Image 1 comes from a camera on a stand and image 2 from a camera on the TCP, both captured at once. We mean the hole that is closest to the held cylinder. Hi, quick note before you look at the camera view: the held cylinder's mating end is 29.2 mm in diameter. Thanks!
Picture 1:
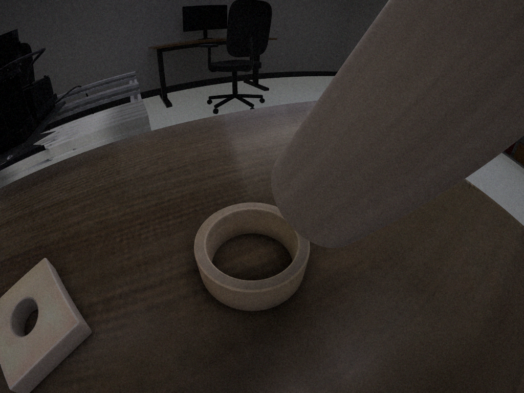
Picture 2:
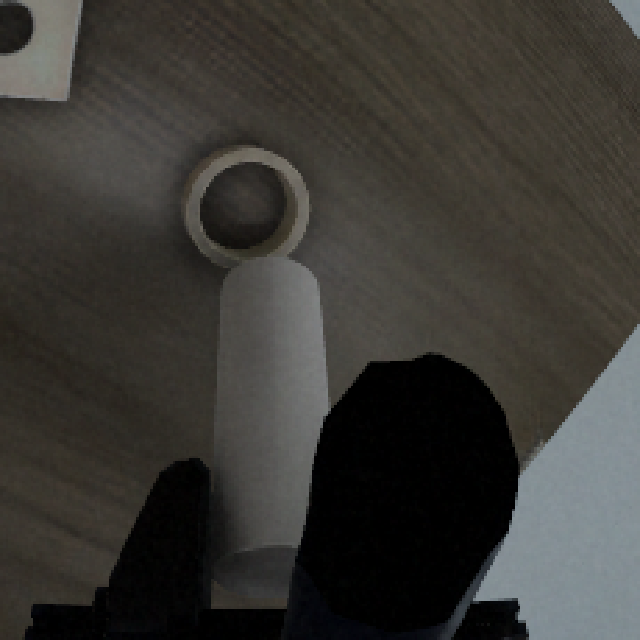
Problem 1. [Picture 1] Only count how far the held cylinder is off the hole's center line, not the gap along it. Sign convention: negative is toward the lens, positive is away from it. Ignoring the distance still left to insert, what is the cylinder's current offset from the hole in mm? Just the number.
-5
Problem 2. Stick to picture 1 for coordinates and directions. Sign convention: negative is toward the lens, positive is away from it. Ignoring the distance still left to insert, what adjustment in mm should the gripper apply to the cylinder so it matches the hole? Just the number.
5
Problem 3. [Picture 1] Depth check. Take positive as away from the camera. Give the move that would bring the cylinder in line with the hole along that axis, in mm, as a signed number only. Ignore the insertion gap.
+5
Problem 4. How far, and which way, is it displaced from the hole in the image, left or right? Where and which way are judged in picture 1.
19 mm right
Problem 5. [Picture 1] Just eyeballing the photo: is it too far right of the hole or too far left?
It's too far right.
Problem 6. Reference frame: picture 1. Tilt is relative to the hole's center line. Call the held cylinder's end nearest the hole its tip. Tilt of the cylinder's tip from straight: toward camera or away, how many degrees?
Away, 19°
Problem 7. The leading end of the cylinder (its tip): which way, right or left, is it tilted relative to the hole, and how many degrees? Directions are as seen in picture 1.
Left, 22°
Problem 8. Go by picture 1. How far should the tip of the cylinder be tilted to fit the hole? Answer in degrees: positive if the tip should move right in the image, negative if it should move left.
+22°
